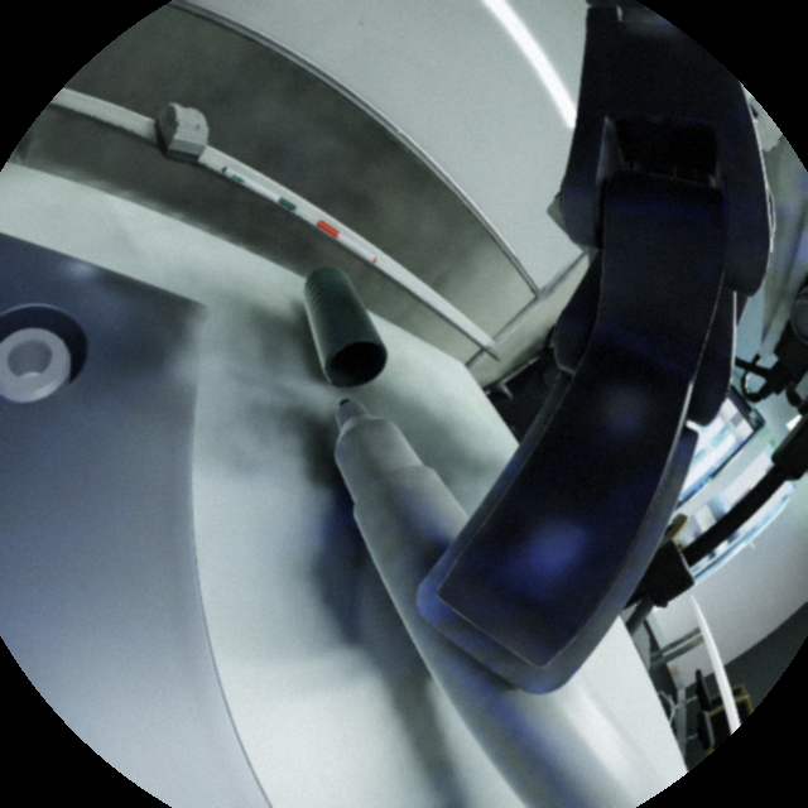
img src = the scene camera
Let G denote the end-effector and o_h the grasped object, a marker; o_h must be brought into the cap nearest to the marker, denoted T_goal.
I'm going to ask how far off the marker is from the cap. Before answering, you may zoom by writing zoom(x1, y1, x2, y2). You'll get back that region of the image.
zoom(240, 290, 470, 520)
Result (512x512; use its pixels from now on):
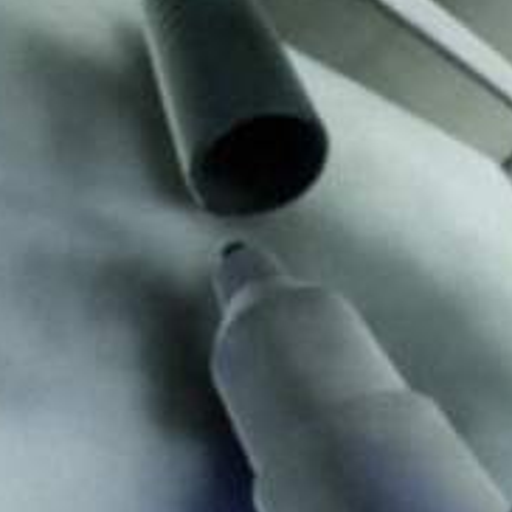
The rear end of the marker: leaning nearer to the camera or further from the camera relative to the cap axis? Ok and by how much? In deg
nearer, 10 deg
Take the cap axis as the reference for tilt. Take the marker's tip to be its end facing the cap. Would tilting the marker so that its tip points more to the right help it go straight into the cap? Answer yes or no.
yes
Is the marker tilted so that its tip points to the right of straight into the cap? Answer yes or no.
no
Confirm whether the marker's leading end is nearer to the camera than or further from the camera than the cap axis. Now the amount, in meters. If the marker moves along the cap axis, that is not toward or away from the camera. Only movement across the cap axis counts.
further, 0.002 m
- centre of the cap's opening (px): (262, 166)
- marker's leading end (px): (233, 249)
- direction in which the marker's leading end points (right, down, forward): [-0.44, -0.59, 0.68]
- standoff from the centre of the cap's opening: 0.008 m
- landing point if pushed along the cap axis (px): (216, 198)
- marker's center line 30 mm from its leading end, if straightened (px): (322, 496)
